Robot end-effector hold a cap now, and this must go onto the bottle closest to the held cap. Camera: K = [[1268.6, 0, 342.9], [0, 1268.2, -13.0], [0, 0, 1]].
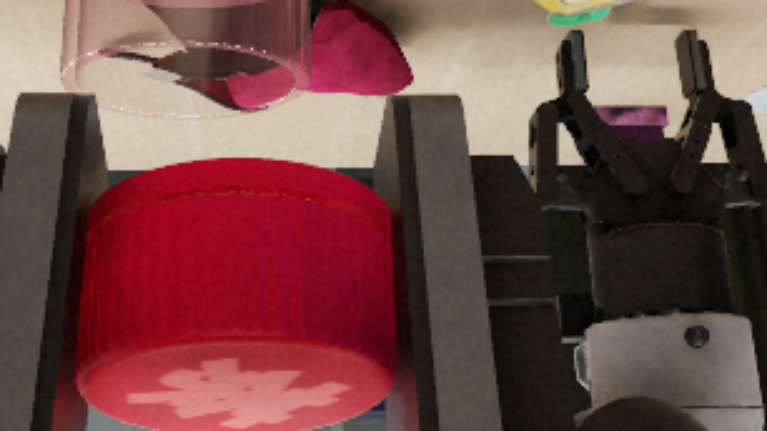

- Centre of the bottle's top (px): (186, 84)
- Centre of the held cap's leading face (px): (240, 226)
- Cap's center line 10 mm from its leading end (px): (239, 327)
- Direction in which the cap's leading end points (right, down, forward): [-0.03, -0.82, 0.57]
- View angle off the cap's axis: 66°
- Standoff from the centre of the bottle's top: 14.3 mm
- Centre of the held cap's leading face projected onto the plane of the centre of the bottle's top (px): (241, 85)
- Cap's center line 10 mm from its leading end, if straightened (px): (240, 333)
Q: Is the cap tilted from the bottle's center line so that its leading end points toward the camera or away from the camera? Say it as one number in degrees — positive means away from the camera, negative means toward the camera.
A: 13
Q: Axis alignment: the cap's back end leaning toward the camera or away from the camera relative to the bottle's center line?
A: Toward
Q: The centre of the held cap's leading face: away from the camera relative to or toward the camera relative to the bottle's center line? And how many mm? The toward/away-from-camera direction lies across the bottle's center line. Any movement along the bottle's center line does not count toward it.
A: Away, 0.3 mm
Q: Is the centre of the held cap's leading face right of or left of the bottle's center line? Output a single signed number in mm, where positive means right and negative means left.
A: 5.5
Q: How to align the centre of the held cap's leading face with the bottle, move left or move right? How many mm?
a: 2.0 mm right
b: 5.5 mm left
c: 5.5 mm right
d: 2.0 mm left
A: b
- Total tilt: 13°
